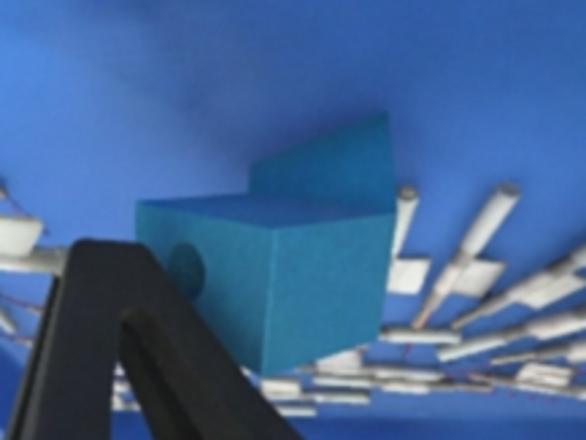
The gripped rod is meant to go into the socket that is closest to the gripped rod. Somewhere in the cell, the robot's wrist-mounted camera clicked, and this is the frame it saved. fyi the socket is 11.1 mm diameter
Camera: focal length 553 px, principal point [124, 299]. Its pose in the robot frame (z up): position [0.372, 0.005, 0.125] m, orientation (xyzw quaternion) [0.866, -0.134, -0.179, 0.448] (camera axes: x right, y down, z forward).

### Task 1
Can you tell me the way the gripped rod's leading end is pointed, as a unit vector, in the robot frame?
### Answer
[0.60, -0.70, -0.38]

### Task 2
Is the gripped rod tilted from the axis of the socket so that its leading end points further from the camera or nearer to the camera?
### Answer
Nearer

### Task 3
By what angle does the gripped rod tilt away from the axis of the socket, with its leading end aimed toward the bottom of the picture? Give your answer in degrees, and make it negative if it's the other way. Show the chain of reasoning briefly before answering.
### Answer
Leading end at [153, 268]
20 mm back along its center line: [54, 259]
If it were straight, that would be at [59, 282]
The difference has a component of 23.6 px toward the top of the picture
At about 5.81 px/mm, that's 23.6 / 5.81 = 4.1 mm
Its back end leans asin(4.1 / 20) = 12° that way, so its leading end points toward the bottom of the picture
Answer: 12

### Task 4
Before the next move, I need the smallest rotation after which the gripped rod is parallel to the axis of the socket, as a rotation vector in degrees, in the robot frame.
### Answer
[10, 8, 0]

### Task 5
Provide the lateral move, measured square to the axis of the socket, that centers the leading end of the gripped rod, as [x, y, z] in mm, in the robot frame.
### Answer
[4.1, 1.0, 2.7]

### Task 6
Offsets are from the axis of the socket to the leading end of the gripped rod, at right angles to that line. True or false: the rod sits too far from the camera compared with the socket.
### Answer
True

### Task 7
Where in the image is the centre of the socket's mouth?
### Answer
[185, 271]

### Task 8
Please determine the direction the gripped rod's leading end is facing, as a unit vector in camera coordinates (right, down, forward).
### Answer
[0.89, 0.04, 0.45]

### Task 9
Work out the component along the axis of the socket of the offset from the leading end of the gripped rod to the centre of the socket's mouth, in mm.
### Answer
3.6 mm

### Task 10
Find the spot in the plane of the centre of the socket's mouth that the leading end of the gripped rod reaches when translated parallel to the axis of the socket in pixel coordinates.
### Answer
[168, 265]

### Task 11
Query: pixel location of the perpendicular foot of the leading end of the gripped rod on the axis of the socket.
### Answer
[170, 274]
